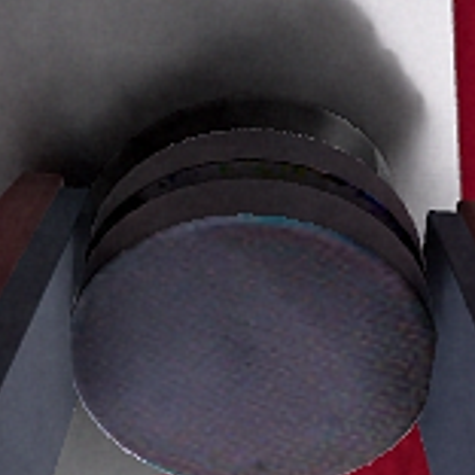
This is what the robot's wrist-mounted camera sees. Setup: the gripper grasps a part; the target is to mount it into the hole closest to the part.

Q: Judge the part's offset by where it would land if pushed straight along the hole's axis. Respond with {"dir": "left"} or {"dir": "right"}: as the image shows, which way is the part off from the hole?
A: {"dir": "right"}

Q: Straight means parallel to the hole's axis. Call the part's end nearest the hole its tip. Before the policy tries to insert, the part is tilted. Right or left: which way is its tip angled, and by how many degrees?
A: Right, 12 degrees

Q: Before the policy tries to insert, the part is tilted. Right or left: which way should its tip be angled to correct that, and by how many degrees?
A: Left, 12 degrees

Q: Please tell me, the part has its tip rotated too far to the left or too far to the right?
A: Too far to the right.

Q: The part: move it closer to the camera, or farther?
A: Farther

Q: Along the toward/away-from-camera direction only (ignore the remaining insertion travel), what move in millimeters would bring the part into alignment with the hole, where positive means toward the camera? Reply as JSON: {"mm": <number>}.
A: {"mm": -0.7}
